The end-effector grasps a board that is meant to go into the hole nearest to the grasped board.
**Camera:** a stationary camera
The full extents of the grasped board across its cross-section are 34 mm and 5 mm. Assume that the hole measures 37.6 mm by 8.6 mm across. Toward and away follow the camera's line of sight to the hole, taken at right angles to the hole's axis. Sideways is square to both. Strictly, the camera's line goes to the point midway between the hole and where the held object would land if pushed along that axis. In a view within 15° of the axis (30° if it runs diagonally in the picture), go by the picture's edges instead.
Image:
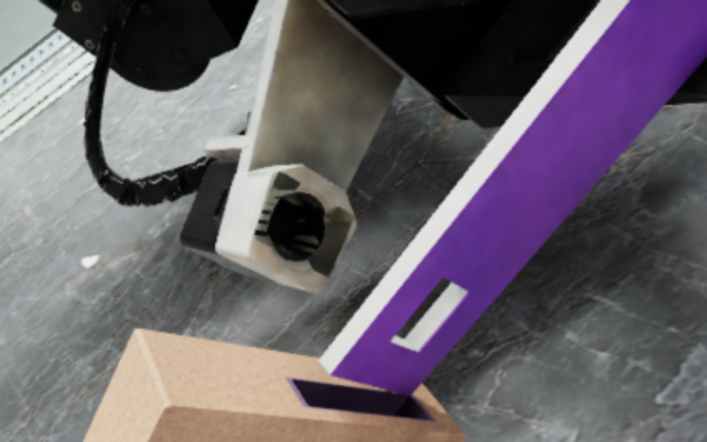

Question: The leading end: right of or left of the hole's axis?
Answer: Left

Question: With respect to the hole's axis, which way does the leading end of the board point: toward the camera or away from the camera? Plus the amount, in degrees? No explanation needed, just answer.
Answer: Toward, 10°

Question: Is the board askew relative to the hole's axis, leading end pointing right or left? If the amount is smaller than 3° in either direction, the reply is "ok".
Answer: Left

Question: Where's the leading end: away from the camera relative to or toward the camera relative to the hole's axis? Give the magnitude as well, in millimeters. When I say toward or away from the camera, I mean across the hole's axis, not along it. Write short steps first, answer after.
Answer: Leading end at (367, 380), hole at (364, 400)
Gap along the axis ≈ 3.5 mm
Pushed straight in, it lands at (359, 391)
Its miss has a component of 4.3 px away from the camera
Scale that way ≈ 1.9 px/mm
Offset = 4.3 / 1.9 = 2.3 mm
=> Away, 2.3 mm

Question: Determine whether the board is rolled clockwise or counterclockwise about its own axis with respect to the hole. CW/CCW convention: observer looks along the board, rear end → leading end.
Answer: Counterclockwise
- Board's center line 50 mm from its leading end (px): (521, 194)
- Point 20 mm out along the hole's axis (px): (414, 331)
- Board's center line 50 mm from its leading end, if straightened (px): (507, 184)
